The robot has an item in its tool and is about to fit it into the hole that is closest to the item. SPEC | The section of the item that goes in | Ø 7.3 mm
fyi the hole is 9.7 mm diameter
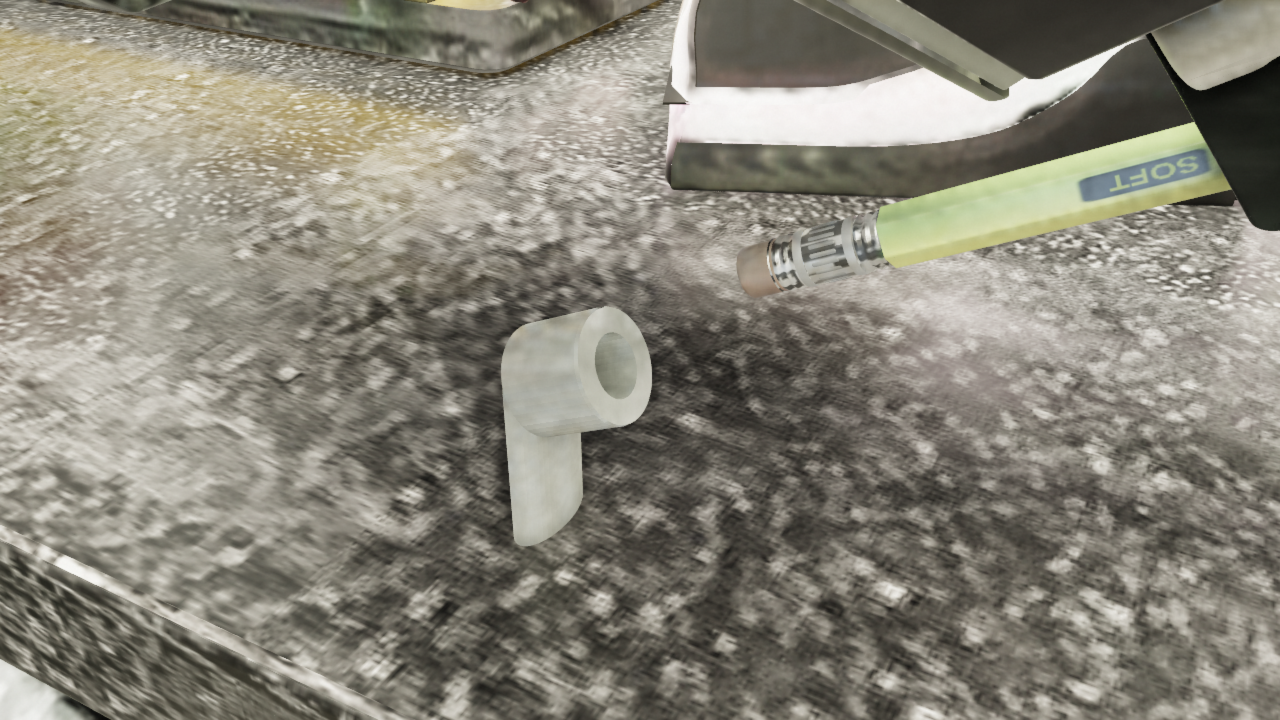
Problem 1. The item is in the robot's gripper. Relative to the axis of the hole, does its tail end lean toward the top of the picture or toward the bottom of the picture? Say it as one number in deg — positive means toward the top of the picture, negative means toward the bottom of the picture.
1
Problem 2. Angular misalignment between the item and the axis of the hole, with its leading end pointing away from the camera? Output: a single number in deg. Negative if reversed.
-3
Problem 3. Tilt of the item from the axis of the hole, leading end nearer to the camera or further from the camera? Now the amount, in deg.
3 degrees nearer
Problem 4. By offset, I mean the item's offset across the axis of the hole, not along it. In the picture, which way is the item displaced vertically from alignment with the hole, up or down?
Up
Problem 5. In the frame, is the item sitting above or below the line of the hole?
Above
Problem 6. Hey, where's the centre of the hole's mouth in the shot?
(616, 365)
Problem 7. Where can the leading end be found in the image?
(747, 273)
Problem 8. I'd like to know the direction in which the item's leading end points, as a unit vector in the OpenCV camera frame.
[-0.82, 0.18, 0.55]
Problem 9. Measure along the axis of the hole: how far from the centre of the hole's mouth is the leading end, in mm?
23.9 mm
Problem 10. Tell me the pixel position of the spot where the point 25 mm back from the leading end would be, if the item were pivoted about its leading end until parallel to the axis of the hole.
(930, 231)
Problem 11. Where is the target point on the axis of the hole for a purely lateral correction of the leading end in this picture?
(760, 338)
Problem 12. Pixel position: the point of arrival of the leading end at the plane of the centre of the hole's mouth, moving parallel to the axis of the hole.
(605, 306)
